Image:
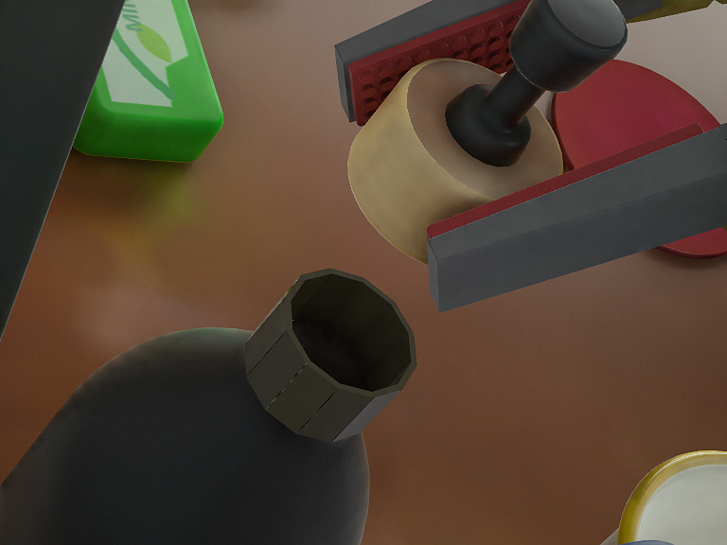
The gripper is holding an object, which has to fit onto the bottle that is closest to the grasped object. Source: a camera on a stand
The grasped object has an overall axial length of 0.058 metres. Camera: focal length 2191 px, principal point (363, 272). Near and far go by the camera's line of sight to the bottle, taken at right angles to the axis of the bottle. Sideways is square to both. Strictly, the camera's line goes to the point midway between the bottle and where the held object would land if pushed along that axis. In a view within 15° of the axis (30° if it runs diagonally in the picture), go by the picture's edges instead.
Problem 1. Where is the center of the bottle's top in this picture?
(351, 332)
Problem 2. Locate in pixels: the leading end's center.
(427, 197)
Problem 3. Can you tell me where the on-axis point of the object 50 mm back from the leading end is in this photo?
(562, 38)
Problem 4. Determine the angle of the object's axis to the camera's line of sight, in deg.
50°
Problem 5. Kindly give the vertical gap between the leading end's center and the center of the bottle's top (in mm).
35.1 mm
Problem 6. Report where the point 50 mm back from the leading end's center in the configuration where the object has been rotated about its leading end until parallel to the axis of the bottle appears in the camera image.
(565, 41)
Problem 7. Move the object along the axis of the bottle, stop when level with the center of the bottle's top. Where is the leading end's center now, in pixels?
(342, 293)
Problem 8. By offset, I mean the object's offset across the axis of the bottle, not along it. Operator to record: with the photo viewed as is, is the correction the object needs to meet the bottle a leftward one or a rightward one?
Rightward
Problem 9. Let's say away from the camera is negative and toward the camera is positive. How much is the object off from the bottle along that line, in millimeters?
-6.8 mm
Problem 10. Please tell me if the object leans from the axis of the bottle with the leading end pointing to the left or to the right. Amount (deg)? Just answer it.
Right, 1°
